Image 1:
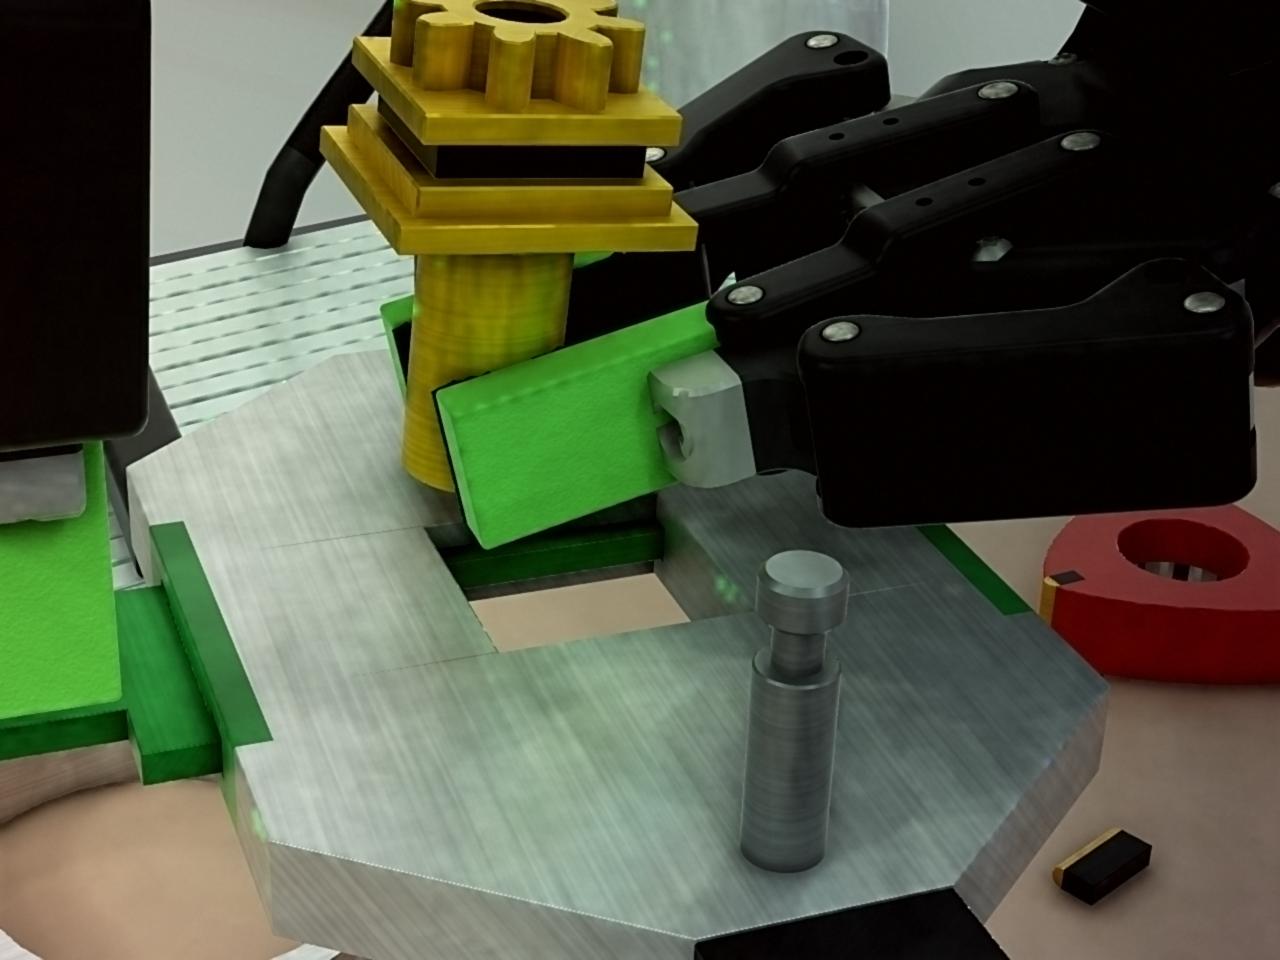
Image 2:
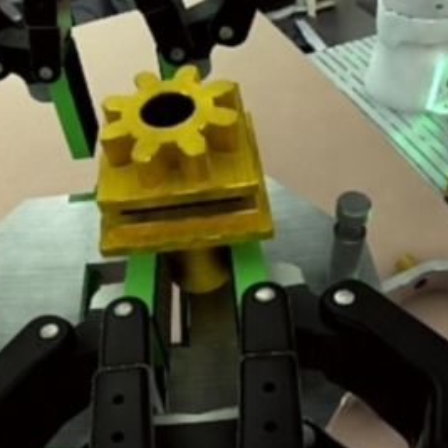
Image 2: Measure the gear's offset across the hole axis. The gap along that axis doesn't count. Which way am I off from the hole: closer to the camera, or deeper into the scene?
Deeper into the scene.

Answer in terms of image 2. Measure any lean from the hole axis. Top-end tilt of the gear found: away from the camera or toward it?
The top end is tilted 5° toward the camera.

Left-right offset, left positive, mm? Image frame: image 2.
-24.8 mm

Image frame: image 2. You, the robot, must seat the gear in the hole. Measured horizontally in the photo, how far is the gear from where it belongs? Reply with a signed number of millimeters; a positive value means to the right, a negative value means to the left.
+24.8 mm
